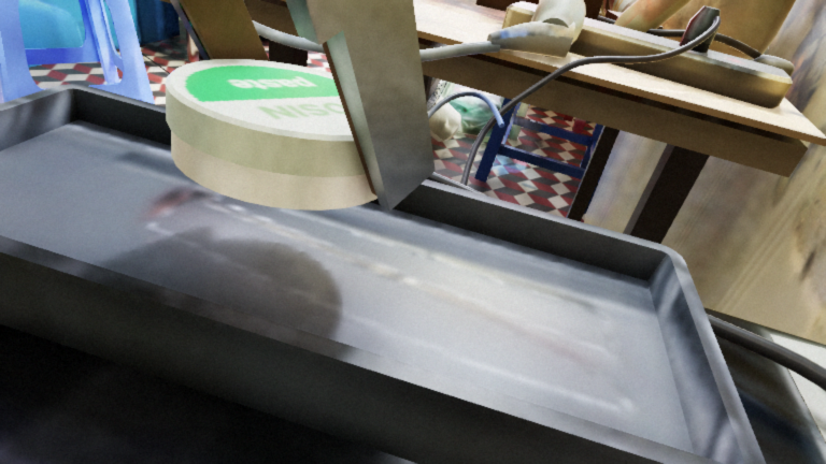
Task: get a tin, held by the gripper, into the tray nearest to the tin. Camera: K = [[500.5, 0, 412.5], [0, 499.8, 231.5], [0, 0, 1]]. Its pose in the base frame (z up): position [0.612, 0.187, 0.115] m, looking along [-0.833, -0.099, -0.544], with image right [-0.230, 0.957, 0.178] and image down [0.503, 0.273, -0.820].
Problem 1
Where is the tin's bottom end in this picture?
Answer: (289, 158)
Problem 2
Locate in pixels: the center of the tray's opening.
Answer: (305, 221)
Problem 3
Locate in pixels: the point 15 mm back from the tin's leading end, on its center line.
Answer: (294, 104)
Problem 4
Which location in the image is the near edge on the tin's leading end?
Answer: (284, 208)
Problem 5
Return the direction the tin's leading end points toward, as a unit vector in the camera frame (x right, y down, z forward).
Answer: [-0.21, 0.85, 0.48]
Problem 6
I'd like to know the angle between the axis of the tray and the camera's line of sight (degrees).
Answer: 57 degrees
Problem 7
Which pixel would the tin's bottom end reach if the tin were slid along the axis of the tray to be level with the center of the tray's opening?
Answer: (285, 227)
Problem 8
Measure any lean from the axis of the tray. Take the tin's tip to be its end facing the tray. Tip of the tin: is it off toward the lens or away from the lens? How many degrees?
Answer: Toward the lens, 4°
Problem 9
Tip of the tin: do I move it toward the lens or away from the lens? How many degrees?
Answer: Away from the lens, 4°
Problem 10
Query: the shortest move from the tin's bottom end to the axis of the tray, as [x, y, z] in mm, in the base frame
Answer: [-6.1, 3.7, 0.0]
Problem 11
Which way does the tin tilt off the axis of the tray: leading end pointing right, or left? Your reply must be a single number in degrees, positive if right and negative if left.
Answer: -3
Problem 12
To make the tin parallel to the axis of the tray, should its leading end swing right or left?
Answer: right
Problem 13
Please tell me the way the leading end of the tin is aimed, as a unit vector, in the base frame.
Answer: [0.08, -0.02, -1.00]
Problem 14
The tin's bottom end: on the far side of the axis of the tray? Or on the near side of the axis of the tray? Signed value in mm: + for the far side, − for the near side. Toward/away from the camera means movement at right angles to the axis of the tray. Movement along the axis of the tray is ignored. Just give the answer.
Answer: -4
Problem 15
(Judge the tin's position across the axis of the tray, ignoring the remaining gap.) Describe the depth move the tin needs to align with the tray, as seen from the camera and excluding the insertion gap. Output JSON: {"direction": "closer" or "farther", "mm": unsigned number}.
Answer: {"direction": "farther", "mm": 4}
